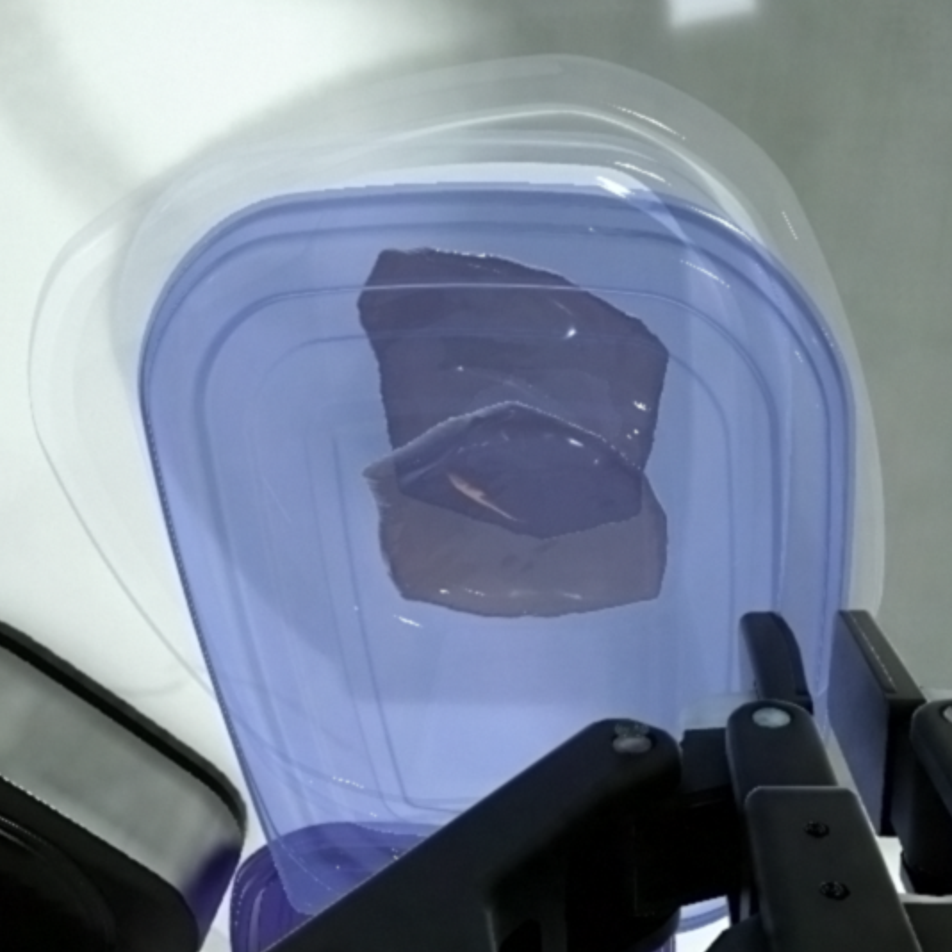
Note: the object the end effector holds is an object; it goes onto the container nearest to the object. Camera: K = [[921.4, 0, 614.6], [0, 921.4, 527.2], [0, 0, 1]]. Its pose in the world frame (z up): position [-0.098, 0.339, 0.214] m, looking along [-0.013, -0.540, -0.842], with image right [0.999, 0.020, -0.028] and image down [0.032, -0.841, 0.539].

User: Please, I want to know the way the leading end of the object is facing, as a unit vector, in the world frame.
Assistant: [0.06, -0.04, -1.00]
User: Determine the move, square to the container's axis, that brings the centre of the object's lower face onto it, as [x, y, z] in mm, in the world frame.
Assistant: [-7.1, 8.9, 0.0]
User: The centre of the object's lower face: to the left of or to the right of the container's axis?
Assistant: Right
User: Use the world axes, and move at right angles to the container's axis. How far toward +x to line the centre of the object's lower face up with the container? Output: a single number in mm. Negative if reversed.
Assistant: -7
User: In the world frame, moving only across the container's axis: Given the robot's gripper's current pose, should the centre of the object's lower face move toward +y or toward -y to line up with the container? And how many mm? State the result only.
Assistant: +y, 9 mm
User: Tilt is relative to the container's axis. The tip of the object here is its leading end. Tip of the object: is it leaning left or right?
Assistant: Right.
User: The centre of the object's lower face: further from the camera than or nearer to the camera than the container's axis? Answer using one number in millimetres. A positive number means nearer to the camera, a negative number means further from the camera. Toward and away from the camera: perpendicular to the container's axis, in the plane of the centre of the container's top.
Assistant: -7
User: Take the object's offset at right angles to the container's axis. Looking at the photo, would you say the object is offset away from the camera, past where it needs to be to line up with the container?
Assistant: Yes
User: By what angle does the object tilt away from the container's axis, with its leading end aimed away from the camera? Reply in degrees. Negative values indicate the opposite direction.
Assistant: +1
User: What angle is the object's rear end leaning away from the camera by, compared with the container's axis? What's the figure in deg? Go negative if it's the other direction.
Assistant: -1
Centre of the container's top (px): [475, 574]
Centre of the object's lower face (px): [509, 640]
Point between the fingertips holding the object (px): [802, 661]
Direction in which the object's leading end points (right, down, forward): [0.08, -0.51, 0.86]
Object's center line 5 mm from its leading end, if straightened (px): [506, 658]
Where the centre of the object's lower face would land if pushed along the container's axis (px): [514, 613]
